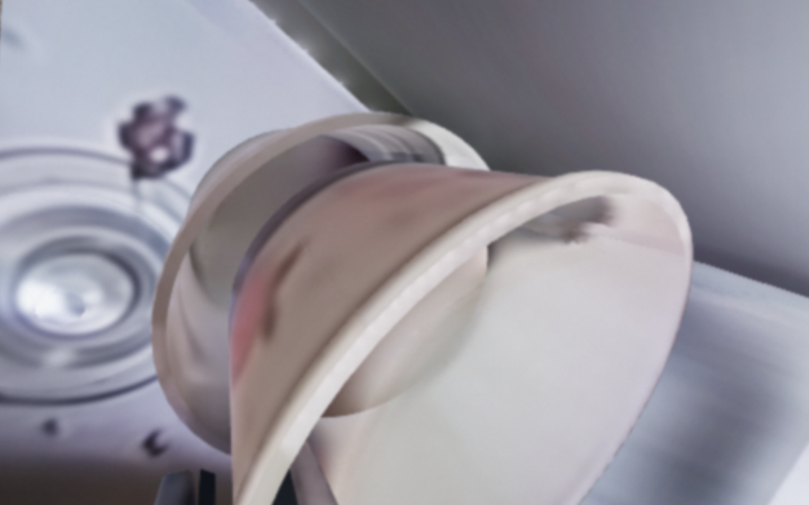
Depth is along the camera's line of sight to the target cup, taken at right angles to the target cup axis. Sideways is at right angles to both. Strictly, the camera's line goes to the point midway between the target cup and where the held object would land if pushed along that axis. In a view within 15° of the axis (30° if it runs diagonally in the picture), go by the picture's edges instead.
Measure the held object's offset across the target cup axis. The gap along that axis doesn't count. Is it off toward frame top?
Yes
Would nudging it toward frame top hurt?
Yes
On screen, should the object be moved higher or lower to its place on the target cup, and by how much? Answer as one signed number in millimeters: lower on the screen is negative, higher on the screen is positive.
-3.4 mm
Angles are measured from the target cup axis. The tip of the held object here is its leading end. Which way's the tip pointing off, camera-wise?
Toward the camera.
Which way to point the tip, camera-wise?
Away from the camera.
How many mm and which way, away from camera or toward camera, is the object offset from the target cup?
6.0 mm toward the camera.
